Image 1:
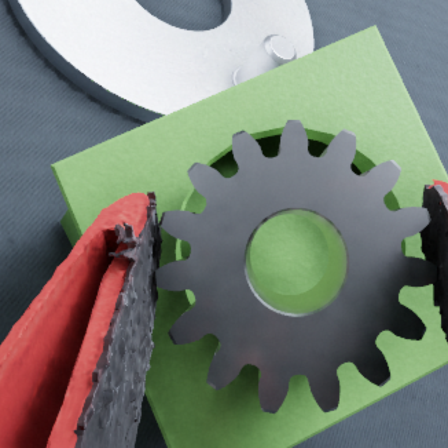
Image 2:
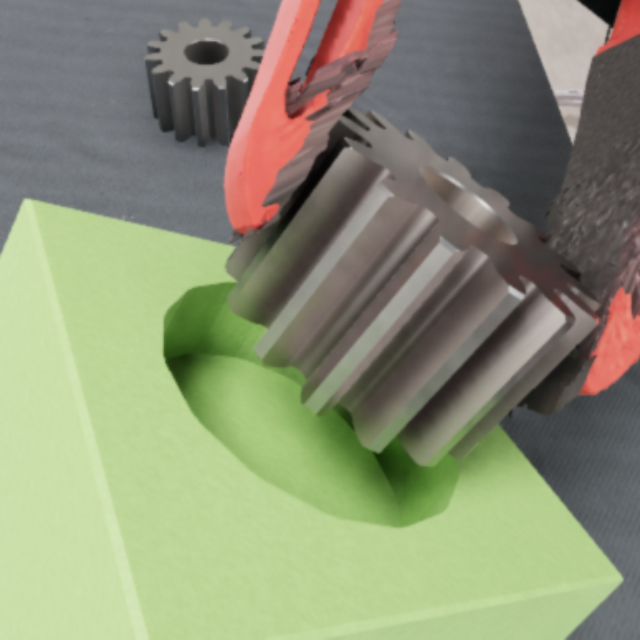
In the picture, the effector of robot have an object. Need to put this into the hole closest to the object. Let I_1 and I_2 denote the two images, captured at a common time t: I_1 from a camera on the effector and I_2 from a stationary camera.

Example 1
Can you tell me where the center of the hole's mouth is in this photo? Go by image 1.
(292, 241)
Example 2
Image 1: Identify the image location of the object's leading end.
(289, 254)
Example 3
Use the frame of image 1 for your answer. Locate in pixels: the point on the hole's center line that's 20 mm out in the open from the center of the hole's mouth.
(307, 249)
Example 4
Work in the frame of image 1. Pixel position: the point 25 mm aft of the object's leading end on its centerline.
(296, 260)
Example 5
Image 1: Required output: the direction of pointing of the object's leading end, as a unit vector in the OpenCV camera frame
[-0.02, 0.19, 0.98]
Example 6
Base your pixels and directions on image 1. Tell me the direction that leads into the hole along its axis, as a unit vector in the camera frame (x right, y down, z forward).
[-0.10, 0.14, 0.99]
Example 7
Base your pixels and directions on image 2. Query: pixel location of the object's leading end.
(352, 342)
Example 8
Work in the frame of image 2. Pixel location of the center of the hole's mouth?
(316, 385)
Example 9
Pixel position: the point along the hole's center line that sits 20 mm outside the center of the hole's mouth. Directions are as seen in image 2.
(390, 275)
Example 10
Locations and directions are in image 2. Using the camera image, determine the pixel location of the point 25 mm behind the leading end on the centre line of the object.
(465, 207)
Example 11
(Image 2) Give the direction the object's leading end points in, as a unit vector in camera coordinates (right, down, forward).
[-0.56, 0.74, 0.37]
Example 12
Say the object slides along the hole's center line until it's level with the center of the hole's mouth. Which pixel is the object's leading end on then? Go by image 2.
(325, 382)
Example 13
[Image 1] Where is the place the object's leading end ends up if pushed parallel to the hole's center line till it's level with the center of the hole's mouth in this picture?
(284, 250)
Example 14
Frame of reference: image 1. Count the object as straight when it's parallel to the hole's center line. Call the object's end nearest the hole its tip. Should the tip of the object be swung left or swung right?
It should be swung left.
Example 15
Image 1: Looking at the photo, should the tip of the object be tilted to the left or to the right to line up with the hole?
To the left.
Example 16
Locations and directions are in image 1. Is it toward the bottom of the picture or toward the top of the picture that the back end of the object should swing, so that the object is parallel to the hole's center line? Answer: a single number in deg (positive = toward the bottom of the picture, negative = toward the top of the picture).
3
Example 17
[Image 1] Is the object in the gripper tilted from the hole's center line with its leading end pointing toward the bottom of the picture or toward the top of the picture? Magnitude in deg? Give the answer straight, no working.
Down, 3°
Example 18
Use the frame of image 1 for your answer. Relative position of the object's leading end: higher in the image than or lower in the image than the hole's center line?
Lower
